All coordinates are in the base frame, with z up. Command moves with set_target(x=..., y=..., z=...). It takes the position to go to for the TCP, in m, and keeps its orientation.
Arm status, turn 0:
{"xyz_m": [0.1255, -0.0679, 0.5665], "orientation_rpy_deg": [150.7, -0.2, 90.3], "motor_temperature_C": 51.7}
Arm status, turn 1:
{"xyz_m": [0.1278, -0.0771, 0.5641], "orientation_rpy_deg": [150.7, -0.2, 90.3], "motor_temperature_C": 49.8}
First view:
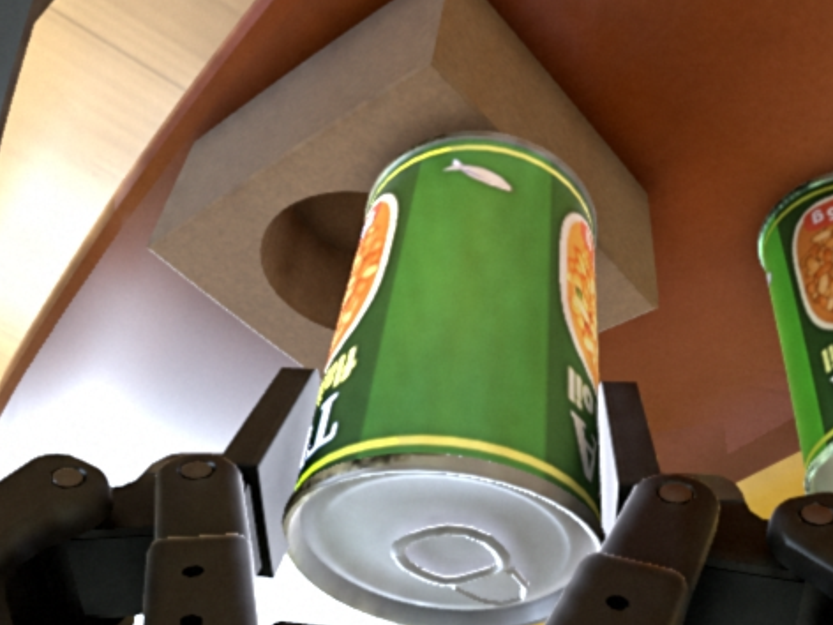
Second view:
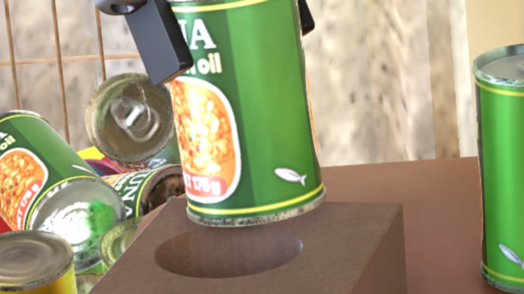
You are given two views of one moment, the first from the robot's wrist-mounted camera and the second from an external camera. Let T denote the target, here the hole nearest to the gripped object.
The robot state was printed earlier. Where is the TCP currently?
[0.1278, -0.0771, 0.5641]

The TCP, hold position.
set_target(x=0.1278, y=-0.0771, z=0.5641)
